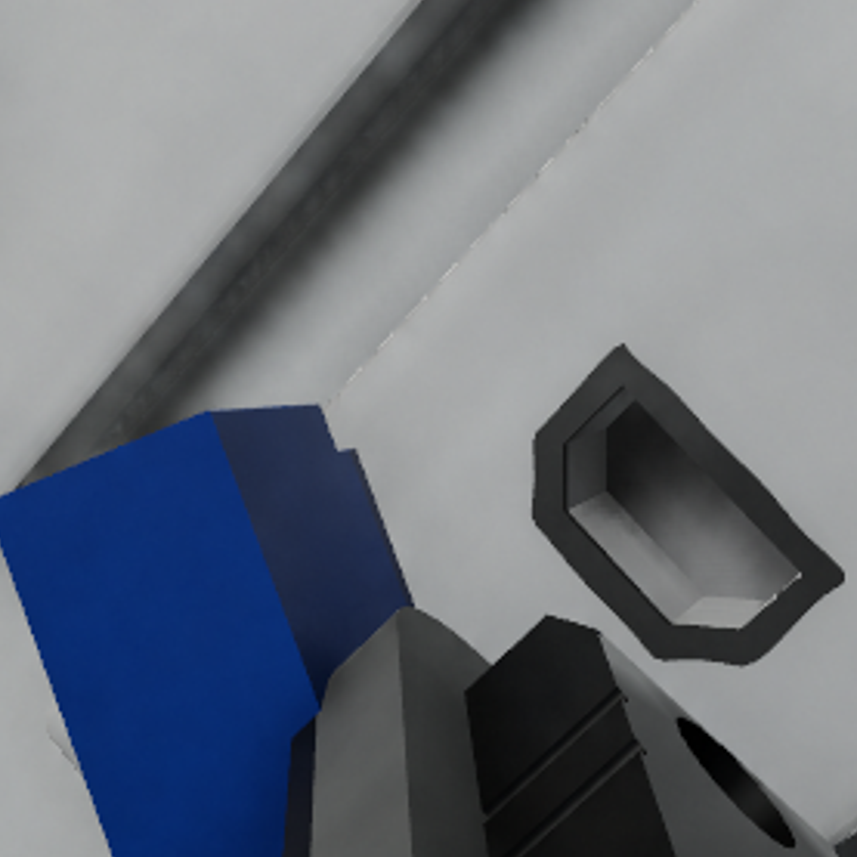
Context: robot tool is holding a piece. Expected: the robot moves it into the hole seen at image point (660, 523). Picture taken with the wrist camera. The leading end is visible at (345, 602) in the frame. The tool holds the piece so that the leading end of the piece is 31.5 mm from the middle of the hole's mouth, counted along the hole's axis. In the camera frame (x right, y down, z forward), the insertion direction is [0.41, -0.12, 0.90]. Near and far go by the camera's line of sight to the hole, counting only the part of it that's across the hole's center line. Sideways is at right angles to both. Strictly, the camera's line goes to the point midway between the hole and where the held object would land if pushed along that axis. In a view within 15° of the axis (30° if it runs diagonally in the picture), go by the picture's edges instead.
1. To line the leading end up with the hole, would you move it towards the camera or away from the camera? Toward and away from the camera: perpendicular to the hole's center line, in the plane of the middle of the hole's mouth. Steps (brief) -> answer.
Leading end at (345, 602), hole at (660, 523)
Gap along the axis ≈ 31.5 mm
Pushed straight in, it lands at (524, 517)
Its miss has a component of 116.6 px away from the camera
Scale that way ≈ 12.81 px/mm
Offset = 116.6 / 12.81 = 9.1 mm
Answer: Towards

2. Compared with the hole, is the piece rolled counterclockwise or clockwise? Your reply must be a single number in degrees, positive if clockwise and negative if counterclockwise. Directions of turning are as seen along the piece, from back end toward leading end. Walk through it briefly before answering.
Across its leading end, its midline runs from (296, 470) to (395, 735)
Matched to the hole, that would run from (253, 499) to (440, 708)
So it's rolled about 22° clockwise
Answer: +22

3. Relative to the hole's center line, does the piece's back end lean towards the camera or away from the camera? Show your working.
If it were straight, the piece would be seen about 28° from end-on
It's seen about 19° from end-on
Its back end leans 28 - 19 = 9° towards the camera, so its leading end points away from the camera
Answer: Towards
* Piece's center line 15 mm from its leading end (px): (258, 641)
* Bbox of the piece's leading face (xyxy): [251, 452, 454, 744]
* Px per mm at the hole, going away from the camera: 13.2
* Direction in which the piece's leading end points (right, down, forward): [0.28, -0.04, 0.96]
